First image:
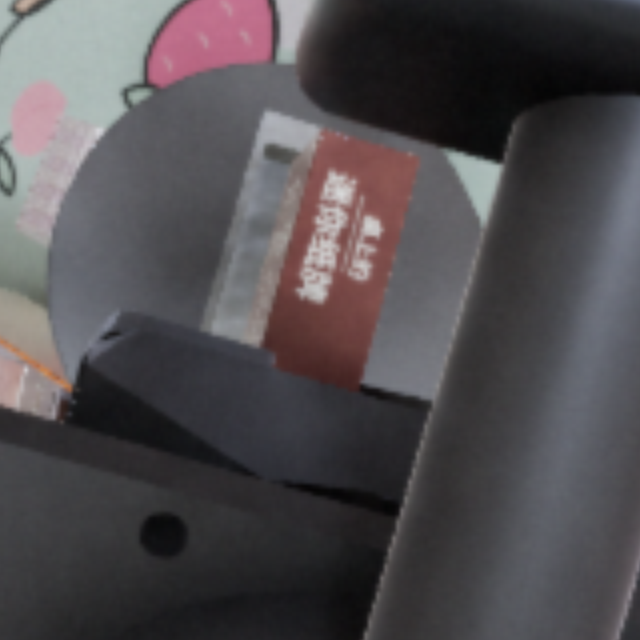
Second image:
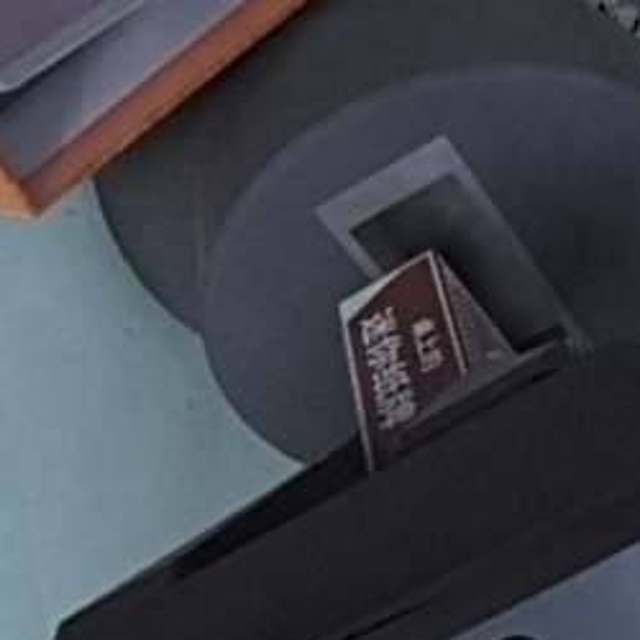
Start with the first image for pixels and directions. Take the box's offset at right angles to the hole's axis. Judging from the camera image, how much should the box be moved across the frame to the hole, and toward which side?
2.1 mm toward the left

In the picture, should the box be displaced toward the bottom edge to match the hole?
No

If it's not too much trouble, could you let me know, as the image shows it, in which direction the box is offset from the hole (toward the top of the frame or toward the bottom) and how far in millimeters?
Toward the bottom of the frame, 6.7 mm

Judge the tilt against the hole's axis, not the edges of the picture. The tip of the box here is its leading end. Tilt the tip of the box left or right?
Left

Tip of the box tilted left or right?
Right

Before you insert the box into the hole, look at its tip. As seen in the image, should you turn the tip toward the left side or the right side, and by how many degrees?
The left side, 1.7 degrees
